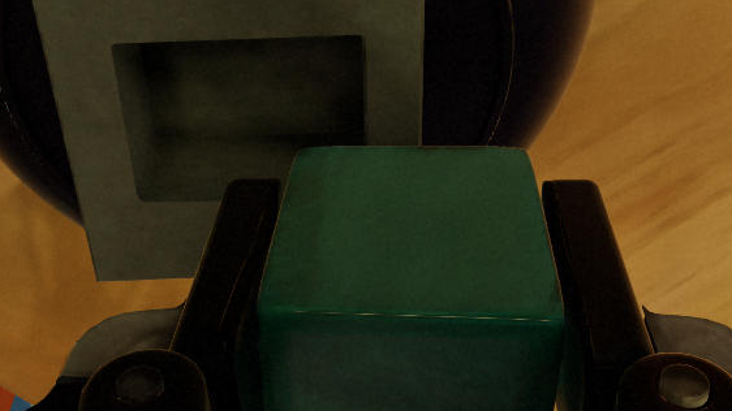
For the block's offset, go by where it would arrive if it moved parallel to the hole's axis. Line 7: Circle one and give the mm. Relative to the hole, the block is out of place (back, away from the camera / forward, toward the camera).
Back, away from the camera, 1 mm
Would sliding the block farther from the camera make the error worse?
Yes
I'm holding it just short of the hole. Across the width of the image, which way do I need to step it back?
To the left.
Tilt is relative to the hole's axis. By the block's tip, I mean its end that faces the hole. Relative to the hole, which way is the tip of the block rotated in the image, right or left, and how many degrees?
Right, 6 degrees
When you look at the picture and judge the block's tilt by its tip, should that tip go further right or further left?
The tip should go further left.
